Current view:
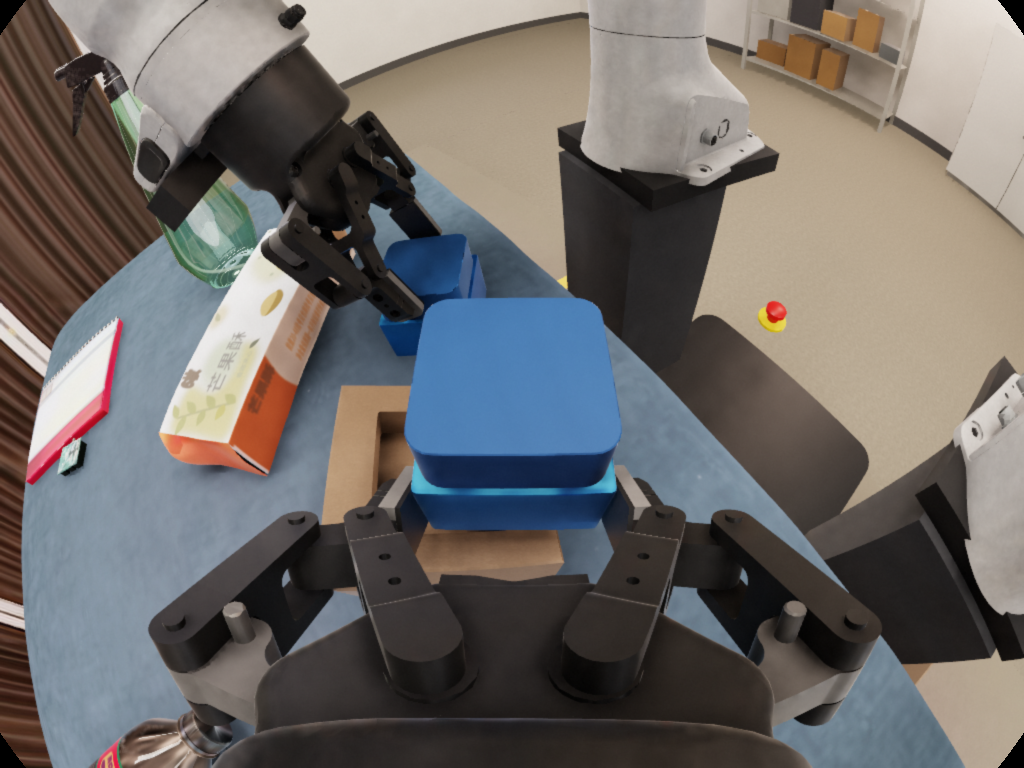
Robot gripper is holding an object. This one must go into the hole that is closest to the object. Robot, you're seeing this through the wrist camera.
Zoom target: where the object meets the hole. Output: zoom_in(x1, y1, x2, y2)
zoom_in(230, 180, 690, 640)
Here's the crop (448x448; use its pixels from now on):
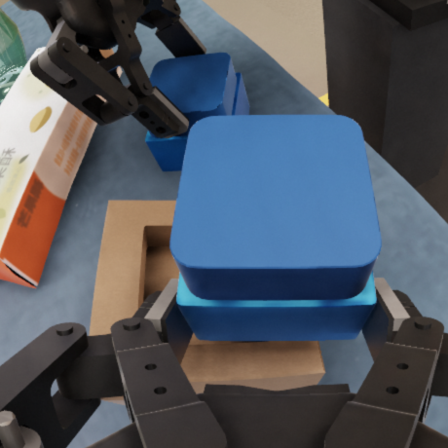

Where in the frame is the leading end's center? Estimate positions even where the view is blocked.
(276, 268)

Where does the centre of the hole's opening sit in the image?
(210, 279)

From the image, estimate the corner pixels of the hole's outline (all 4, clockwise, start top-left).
(143, 225), (270, 225), (291, 339), (136, 344)

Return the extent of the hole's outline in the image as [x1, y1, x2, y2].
[136, 225, 291, 344]

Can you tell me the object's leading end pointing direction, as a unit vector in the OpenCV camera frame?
[0.01, 0.59, 0.81]

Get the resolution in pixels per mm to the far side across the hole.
1.8

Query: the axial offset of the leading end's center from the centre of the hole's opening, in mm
20.2 mm

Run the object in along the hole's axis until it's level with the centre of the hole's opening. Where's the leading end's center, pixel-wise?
(270, 294)

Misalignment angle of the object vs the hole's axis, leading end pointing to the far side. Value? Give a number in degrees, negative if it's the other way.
+10

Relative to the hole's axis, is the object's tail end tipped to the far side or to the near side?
near side

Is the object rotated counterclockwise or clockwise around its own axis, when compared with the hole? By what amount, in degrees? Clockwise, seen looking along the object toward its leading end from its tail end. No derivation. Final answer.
clockwise, 8 degrees

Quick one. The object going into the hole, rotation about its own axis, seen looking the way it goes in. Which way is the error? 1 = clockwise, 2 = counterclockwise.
1

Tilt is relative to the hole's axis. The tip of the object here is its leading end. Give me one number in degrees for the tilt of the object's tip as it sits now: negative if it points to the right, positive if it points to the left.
-8°

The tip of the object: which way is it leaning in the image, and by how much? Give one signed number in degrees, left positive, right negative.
-8°

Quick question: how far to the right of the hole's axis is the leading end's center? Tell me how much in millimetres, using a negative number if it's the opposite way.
+28.1

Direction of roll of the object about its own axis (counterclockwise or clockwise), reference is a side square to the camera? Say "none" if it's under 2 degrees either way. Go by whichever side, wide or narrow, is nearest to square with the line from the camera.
none

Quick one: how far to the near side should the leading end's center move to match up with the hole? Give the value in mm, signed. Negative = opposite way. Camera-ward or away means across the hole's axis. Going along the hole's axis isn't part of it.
-3.1

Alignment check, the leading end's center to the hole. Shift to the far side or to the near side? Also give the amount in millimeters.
far side, 3.1 mm
